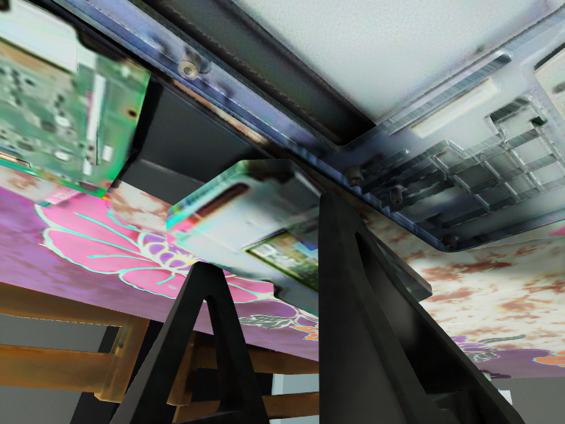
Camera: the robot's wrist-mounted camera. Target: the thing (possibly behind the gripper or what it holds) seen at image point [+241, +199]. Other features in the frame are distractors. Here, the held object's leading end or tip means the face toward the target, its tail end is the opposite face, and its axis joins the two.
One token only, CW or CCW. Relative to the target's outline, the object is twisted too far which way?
CW

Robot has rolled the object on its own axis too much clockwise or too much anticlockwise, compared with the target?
clockwise

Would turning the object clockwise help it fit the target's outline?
No.

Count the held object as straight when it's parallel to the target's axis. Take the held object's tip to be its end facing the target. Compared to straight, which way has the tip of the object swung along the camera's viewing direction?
Away from the camera

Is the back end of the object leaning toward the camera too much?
Yes

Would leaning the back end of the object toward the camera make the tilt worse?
Yes

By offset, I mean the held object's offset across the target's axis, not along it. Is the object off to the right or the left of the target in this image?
The right

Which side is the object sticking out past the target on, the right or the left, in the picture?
right

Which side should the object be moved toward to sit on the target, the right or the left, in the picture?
left

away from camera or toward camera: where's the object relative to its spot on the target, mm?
toward camera, 5 mm

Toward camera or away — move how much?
5 mm away from the camera.
